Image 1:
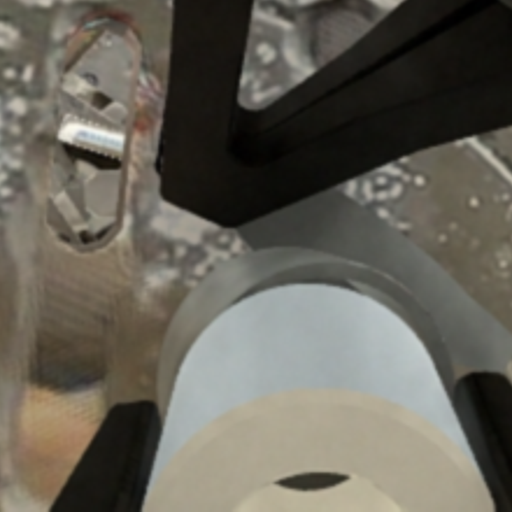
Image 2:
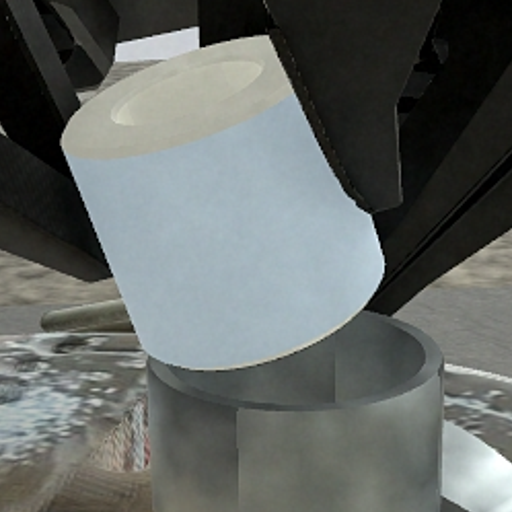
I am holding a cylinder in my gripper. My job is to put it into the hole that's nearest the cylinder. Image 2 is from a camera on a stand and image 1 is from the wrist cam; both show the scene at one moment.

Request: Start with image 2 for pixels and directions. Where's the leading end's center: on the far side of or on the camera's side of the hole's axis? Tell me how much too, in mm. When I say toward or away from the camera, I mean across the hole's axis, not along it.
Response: far side, 2.3 mm
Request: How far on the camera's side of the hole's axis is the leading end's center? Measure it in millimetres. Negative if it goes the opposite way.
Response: -2.3
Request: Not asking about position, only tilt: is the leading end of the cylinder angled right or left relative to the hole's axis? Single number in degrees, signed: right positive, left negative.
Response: 16.4
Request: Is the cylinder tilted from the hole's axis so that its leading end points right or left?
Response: right
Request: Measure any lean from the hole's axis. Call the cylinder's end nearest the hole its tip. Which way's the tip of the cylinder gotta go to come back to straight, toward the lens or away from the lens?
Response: Toward
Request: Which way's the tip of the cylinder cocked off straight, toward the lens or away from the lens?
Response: Away
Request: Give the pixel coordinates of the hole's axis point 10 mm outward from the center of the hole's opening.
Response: [293, 282]
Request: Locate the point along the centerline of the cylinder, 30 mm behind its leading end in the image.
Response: [192, 103]
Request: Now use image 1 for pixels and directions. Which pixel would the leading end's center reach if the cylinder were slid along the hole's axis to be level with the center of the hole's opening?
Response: [294, 400]
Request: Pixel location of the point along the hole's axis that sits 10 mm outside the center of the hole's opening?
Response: [350, 432]
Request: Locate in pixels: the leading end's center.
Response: [307, 412]
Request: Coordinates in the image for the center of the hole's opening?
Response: [325, 410]
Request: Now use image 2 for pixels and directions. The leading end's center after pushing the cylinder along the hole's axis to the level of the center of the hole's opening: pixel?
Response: [263, 346]
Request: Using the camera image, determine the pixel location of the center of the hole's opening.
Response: [293, 352]
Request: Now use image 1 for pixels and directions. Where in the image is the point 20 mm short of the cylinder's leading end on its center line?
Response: [314, 502]
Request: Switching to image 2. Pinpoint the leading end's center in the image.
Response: [262, 305]
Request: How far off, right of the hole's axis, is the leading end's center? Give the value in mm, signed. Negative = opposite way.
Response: -4.1
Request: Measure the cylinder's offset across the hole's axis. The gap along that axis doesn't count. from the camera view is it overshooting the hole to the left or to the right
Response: to the left
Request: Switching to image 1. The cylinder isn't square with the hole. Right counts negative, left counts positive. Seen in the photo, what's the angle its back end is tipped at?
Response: 14.8°
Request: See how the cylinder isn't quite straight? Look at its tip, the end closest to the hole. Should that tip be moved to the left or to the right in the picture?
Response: Left
